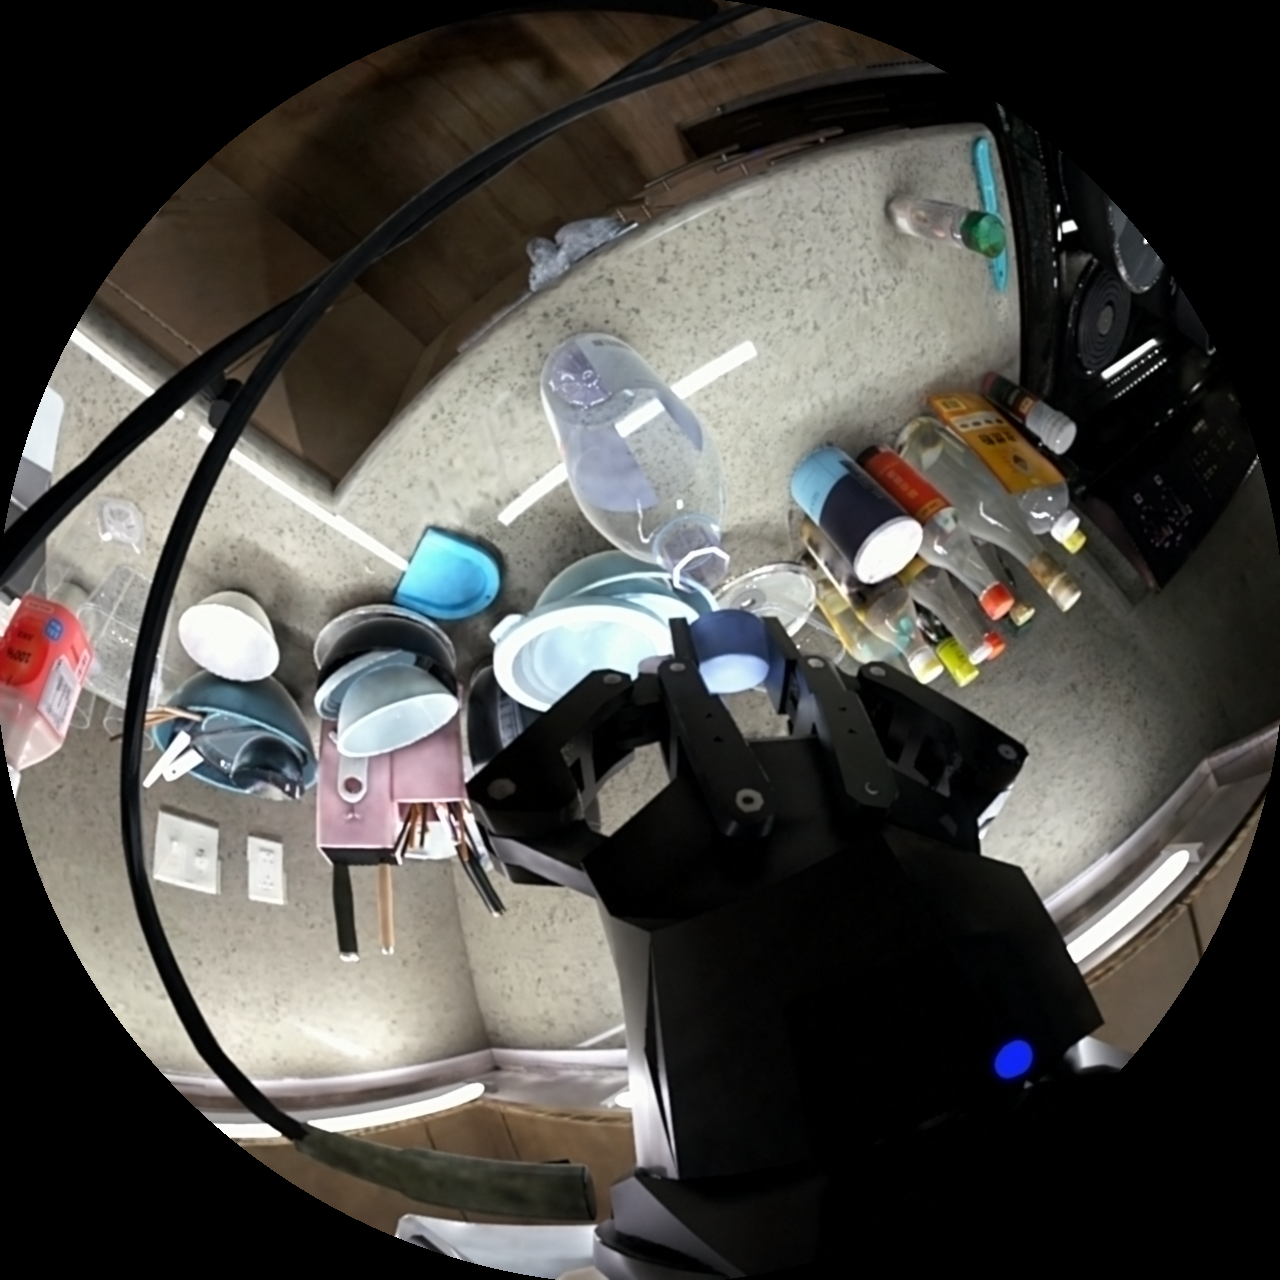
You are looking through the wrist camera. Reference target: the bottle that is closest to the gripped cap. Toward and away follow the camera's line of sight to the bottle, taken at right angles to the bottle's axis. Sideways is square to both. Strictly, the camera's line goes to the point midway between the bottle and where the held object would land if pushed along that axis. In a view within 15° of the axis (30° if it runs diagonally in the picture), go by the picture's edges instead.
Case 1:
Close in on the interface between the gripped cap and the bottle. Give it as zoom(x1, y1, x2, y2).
zoom(620, 480, 850, 710)
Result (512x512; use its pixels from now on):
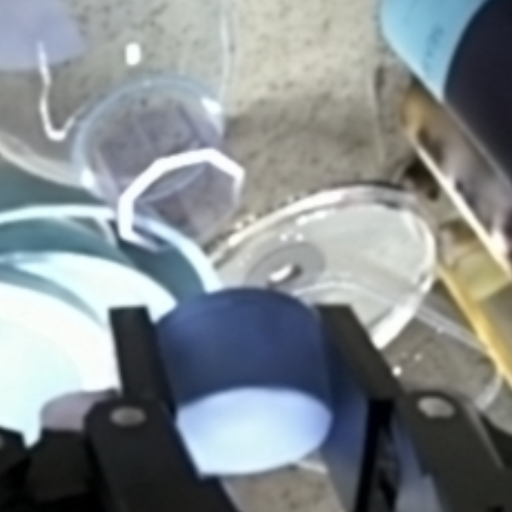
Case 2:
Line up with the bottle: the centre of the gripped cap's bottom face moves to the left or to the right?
Right
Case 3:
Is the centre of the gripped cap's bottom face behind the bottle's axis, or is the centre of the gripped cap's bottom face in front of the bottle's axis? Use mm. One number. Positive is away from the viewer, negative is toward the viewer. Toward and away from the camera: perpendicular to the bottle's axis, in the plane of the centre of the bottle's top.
8
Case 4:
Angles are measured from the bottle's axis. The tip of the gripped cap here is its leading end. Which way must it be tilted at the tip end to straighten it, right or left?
left
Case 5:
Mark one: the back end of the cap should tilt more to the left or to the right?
right
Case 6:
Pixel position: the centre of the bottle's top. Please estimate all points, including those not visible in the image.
(182, 203)
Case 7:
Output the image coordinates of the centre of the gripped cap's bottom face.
(232, 339)
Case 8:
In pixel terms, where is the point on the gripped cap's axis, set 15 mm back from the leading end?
(242, 415)
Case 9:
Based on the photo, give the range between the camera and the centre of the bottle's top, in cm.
17.9 cm
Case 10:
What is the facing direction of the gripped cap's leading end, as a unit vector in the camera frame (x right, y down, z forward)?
[0.00, -0.83, 0.56]
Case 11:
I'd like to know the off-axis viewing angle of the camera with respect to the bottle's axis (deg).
50 degrees
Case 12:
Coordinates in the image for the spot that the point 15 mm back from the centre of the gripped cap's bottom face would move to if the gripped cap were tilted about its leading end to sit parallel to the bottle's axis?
(267, 409)
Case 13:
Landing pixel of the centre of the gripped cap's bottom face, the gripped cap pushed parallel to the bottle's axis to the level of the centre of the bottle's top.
(179, 234)
